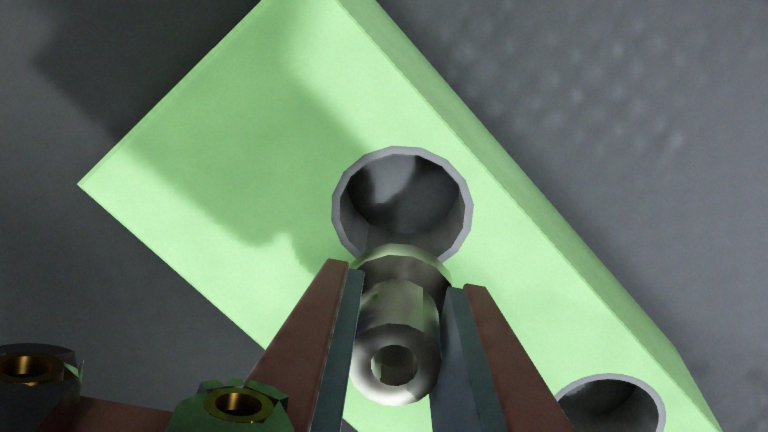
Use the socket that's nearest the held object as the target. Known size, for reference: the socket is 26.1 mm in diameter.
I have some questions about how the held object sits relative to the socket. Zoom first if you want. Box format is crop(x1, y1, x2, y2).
crop(190, 0, 610, 420)
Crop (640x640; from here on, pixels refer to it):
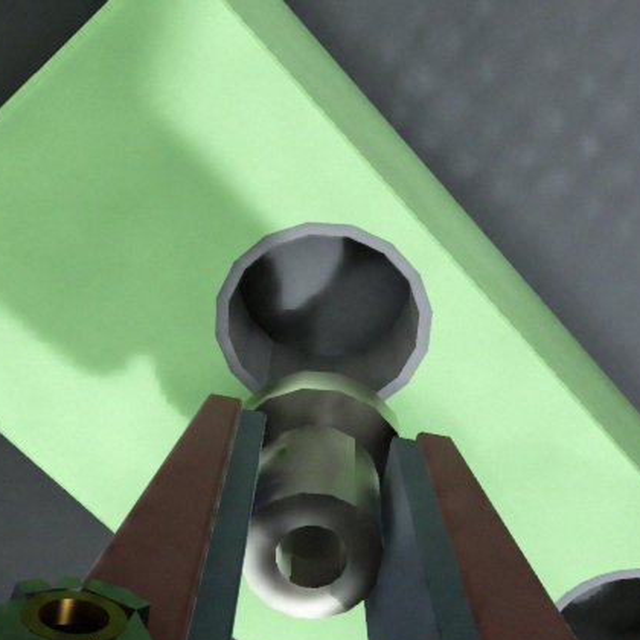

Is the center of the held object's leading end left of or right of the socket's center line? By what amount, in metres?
0.0002 m left

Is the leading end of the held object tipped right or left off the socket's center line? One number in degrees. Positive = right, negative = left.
1

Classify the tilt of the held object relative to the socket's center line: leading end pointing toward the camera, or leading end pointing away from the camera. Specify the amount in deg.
7° away

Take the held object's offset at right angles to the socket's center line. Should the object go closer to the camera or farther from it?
Closer
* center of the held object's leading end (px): (316, 454)
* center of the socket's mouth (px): (322, 324)
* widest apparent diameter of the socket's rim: 193 px
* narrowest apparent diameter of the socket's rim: 171 px
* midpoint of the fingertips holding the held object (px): (315, 504)
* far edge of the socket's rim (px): (319, 408)
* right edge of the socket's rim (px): (419, 328)
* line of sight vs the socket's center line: 25°
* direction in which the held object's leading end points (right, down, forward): [0.05, -0.31, 0.95]
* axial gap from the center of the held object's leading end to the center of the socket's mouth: 0.0108 m
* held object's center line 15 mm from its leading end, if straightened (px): (313, 519)
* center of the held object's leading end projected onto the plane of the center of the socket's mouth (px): (318, 414)
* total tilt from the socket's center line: 7°
